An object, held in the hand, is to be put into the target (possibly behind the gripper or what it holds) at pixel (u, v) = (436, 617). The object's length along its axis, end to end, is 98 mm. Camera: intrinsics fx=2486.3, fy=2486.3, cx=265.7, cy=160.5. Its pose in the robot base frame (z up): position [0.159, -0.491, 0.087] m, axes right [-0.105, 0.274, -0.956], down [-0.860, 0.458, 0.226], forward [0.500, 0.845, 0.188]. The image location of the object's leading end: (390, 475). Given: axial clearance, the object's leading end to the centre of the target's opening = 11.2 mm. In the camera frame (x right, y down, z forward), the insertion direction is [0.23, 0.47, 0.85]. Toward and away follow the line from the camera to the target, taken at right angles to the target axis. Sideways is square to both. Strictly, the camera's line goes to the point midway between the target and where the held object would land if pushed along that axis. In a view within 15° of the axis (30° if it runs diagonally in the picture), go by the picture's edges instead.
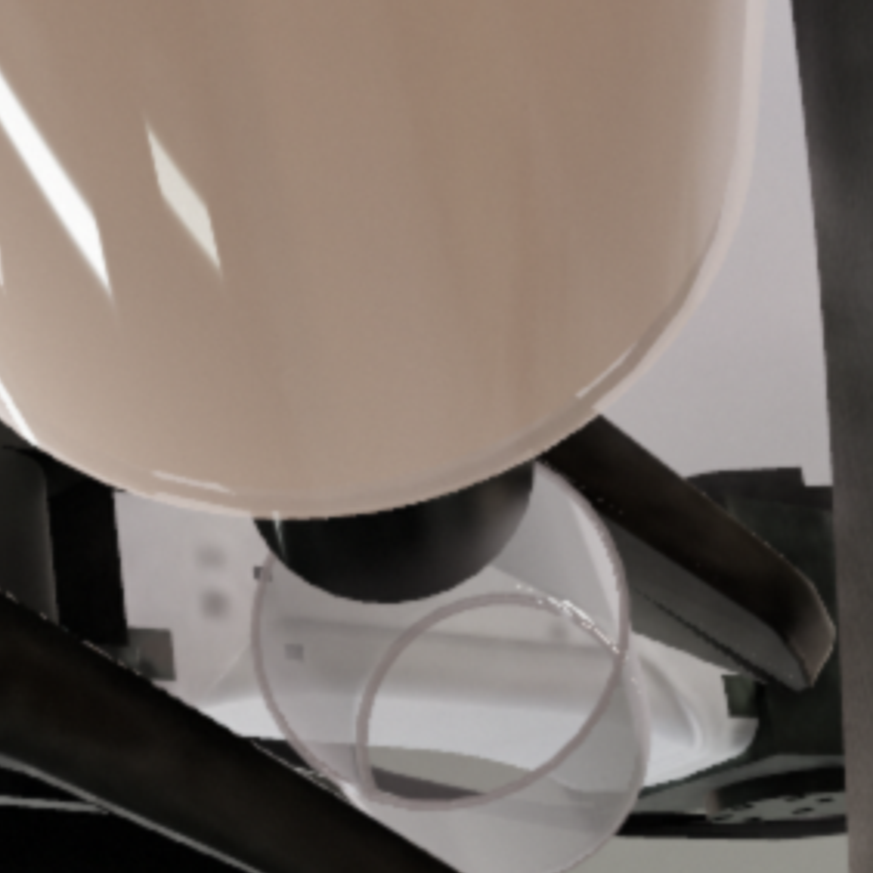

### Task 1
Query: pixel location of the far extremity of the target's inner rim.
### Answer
(358, 467)

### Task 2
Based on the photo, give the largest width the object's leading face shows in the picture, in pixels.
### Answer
289

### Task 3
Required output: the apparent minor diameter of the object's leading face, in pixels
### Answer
266

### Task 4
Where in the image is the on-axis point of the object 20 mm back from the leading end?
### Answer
(355, 315)

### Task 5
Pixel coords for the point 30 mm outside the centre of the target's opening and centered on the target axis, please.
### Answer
(332, 424)

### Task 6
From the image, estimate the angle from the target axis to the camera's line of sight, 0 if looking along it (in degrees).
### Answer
20.4

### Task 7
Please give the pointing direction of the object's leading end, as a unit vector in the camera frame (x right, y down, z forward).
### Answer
[0.13, 0.50, 0.86]

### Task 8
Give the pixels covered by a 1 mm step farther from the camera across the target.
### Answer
16.2

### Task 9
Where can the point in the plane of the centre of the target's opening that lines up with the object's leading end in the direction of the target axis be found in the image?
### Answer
(425, 543)

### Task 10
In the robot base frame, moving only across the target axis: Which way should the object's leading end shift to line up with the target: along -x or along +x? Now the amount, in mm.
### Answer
4.7 mm -x

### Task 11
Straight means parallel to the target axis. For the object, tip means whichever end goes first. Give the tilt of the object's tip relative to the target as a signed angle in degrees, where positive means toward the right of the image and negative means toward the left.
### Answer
-5.8°

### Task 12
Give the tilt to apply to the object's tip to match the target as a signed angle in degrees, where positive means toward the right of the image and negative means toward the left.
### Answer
+5.8°

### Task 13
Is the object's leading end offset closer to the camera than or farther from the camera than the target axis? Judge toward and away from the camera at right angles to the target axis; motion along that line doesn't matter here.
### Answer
Farther

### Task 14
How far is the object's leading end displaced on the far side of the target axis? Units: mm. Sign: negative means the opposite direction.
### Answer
4.4

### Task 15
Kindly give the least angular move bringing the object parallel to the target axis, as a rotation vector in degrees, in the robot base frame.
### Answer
[-6, 0, -1]

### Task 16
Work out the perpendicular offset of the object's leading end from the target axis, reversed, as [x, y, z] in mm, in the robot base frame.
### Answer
[-4.7, 0.0, 0.0]
